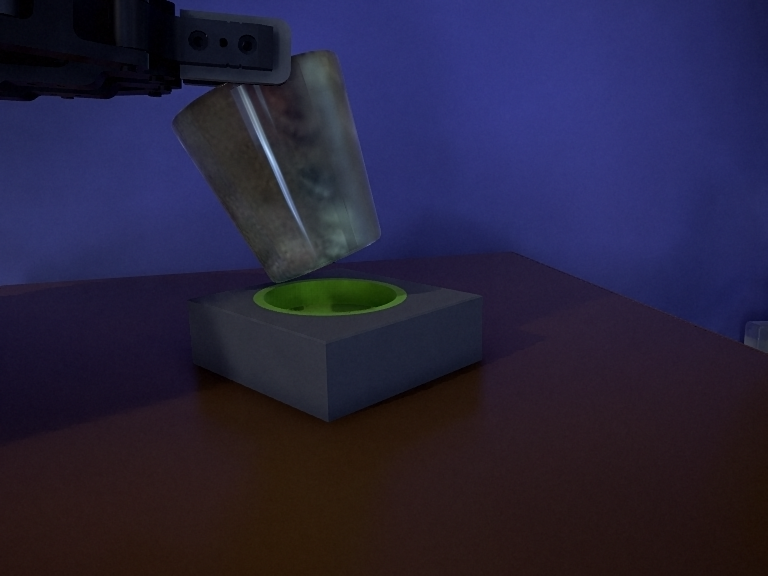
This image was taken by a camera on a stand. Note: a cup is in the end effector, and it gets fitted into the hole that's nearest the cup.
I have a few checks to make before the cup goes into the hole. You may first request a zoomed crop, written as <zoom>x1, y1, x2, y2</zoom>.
<zoom>150, 50, 470, 370</zoom>
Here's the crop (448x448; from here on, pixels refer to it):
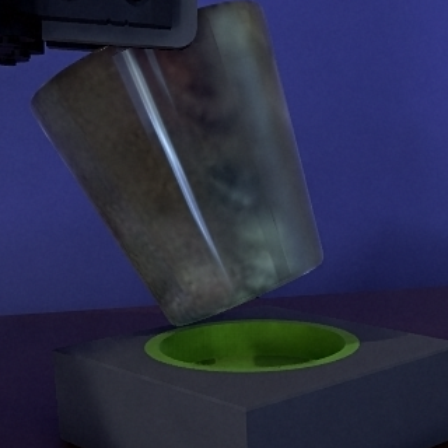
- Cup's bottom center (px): (249, 294)
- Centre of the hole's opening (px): (252, 342)
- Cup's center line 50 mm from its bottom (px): (180, 141)
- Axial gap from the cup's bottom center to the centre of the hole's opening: 15.4 mm
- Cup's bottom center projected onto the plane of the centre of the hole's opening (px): (251, 343)
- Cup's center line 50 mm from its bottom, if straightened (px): (243, 126)

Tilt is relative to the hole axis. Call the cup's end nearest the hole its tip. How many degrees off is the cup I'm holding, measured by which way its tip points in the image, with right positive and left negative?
22°

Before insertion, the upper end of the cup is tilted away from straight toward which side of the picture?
Left

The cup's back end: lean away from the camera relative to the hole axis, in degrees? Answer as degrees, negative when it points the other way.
7

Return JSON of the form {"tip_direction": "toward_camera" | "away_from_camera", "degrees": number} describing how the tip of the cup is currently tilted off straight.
{"tip_direction": "toward_camera", "degrees": 7}

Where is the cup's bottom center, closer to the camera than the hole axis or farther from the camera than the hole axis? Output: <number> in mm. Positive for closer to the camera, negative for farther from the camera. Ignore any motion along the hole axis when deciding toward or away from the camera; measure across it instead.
1.2
